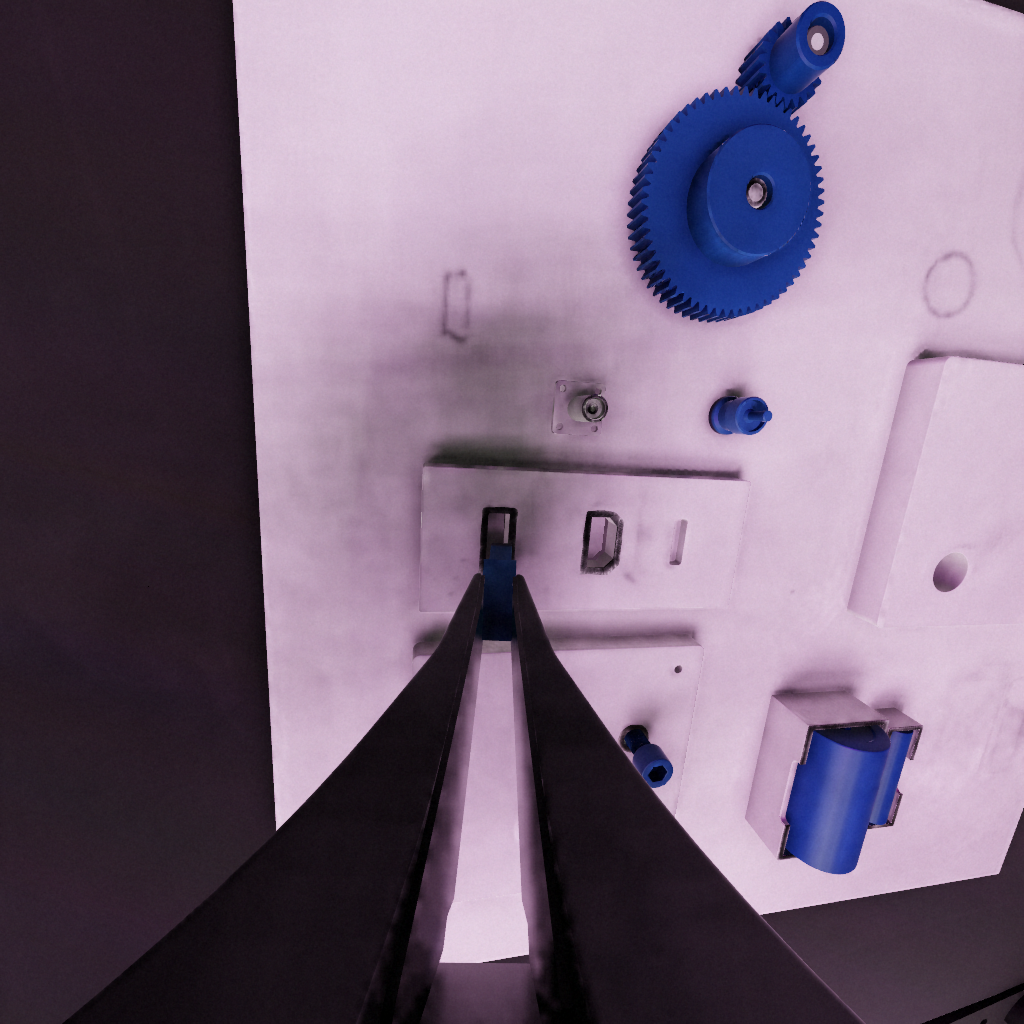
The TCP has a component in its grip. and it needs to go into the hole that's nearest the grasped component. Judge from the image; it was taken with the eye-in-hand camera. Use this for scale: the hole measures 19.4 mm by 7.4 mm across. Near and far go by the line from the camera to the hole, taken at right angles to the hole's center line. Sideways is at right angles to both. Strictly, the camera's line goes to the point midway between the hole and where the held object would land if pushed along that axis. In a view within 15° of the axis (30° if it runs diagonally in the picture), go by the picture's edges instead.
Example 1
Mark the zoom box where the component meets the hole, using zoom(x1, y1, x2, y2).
zoom(410, 460, 610, 660)
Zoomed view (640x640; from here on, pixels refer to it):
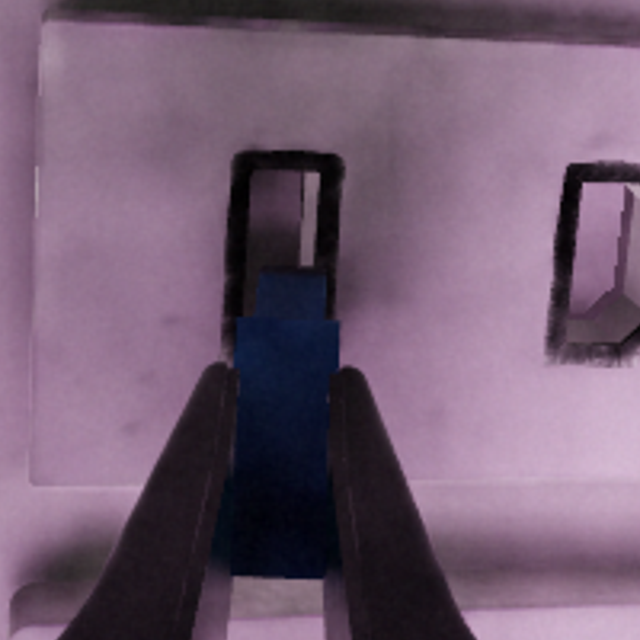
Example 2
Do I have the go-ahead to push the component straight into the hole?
No. Swing the component's rear end 16° right and 8° towards the camera, pivoting on its leading end. Turn it 3° clockwise, as seen from its rear end. Move the component 2.9 mm right and 5.0 mm towards the camera. Then slide it straight in.
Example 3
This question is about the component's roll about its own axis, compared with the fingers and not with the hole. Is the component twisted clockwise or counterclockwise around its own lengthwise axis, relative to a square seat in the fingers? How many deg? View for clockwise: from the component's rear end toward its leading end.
0°
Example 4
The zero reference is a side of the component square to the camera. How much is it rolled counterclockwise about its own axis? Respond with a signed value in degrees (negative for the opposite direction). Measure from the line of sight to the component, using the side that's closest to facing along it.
2
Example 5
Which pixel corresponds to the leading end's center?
x=291, y=346
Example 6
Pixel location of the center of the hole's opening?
x=280, y=261
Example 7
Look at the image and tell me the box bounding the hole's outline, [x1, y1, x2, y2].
[239, 169, 321, 349]
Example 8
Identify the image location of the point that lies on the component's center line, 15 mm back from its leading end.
x=284, y=442
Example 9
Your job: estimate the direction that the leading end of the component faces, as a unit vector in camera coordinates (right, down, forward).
[0.02, -0.46, 0.89]
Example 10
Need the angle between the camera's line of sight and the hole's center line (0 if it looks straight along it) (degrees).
19
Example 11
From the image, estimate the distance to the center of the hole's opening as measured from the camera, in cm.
14.7 cm
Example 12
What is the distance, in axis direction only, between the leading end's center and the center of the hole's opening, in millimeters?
9.8
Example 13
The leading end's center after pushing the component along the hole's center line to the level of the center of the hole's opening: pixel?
x=276, y=314
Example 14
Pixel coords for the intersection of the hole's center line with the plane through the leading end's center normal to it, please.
x=295, y=289
